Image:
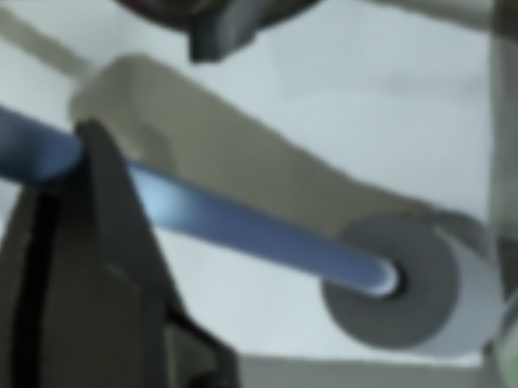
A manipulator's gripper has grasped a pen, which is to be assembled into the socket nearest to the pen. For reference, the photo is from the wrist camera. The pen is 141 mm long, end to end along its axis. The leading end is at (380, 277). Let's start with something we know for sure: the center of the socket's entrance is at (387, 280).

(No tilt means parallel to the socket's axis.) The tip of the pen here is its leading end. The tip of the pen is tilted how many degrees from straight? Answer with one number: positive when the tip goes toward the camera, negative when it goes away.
+4°
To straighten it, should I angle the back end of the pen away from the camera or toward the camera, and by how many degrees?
Toward the camera, 4 degrees
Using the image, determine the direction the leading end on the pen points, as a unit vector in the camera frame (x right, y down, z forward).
[0.62, 0.24, 0.75]
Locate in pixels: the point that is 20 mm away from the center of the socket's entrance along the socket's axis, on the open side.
(361, 270)
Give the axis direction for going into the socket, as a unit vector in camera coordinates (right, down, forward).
[0.57, 0.23, 0.79]
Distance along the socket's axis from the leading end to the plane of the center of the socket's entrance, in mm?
Can't tell exactly at this size: roughly 0 to 9 mm. A closer look would help.
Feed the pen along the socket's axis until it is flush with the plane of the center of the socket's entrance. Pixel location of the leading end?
(387, 279)
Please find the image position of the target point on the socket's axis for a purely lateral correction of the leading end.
(380, 277)
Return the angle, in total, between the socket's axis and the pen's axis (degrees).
4 degrees
